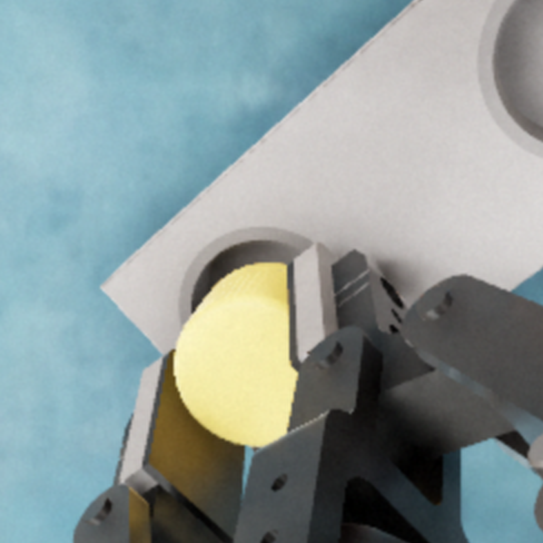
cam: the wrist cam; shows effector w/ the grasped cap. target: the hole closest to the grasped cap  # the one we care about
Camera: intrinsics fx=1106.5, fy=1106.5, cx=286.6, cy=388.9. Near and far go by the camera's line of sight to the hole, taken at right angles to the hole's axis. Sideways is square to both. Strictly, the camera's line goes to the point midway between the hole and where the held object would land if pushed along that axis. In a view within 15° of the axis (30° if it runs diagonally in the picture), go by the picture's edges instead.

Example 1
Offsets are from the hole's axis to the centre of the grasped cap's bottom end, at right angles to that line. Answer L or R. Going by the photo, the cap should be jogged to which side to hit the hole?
L
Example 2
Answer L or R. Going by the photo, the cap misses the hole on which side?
R
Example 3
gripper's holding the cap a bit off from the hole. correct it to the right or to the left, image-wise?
to the left
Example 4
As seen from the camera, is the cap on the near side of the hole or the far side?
far
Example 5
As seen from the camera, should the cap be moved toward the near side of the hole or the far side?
near
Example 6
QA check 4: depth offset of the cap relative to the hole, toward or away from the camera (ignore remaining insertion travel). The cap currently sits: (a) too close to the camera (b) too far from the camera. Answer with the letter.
b
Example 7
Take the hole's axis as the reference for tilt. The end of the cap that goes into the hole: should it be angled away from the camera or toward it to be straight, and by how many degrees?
Toward the camera, 4°
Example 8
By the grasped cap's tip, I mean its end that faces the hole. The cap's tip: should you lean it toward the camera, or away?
toward
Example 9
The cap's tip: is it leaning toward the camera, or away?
away
